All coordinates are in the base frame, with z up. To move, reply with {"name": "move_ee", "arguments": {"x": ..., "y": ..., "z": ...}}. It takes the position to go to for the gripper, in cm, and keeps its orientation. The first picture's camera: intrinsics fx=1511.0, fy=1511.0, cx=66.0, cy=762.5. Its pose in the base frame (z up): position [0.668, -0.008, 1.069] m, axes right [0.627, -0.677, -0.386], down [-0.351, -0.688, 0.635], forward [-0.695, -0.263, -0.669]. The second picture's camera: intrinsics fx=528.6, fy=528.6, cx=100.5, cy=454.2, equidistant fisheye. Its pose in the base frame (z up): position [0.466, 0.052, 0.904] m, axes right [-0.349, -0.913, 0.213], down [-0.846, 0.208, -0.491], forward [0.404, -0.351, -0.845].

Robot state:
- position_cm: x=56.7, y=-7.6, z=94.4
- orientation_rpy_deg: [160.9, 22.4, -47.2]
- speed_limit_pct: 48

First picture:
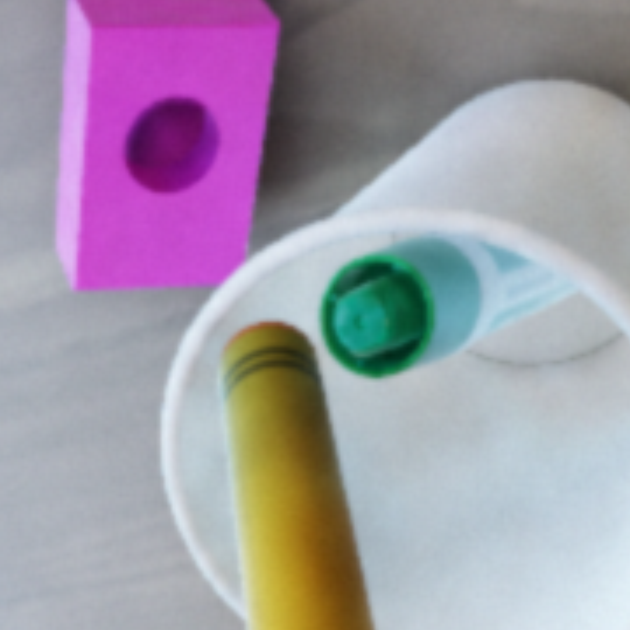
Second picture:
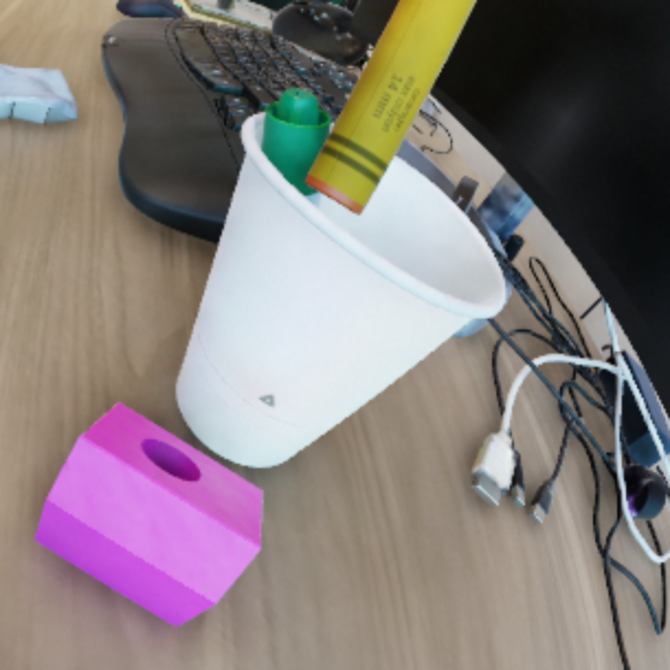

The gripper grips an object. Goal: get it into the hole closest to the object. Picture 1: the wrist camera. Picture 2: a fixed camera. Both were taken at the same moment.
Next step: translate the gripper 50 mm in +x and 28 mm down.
{"name": "move_ee", "arguments": {"x": 61.7, "y": -7.6, "z": 91.6}}

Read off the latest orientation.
[160.9, 22.4, -47.2]
